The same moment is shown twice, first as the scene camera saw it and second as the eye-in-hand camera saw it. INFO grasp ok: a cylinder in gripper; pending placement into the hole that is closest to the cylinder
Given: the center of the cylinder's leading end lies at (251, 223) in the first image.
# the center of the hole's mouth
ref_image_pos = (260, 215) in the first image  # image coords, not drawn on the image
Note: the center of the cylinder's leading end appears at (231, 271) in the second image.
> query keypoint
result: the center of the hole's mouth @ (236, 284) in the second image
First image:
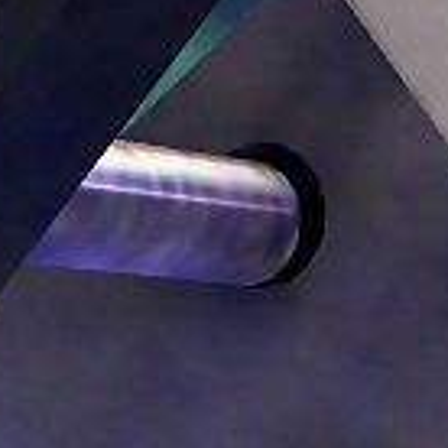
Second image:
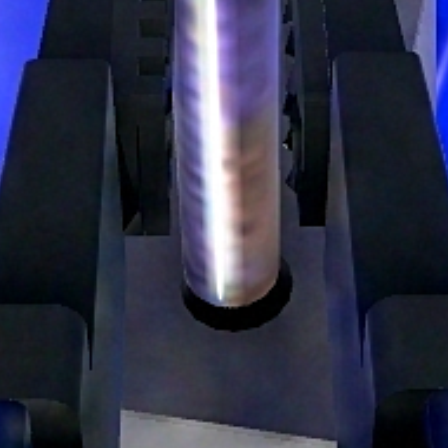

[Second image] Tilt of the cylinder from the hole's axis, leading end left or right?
left
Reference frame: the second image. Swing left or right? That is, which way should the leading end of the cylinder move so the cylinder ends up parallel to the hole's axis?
right
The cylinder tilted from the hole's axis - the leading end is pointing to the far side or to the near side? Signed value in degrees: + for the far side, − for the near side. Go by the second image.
-1
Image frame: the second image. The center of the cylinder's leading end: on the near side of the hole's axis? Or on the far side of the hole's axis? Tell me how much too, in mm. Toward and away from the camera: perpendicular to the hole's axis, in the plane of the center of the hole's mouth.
0.7 mm to the far side
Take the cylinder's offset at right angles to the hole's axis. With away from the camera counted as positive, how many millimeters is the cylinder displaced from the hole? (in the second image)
0.7 mm
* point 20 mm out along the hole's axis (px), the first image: (138, 203)
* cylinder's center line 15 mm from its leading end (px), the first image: (151, 211)
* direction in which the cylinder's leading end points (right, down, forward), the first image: [0.50, 0.05, 0.86]
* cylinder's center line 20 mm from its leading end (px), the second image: (227, 149)
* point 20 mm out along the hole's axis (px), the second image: (221, 166)
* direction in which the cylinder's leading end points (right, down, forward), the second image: [0.02, 0.78, 0.63]
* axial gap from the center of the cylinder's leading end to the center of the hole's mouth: 1.5 mm
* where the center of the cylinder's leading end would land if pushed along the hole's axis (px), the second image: (232, 280)
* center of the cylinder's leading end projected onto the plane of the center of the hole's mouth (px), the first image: (260, 224)
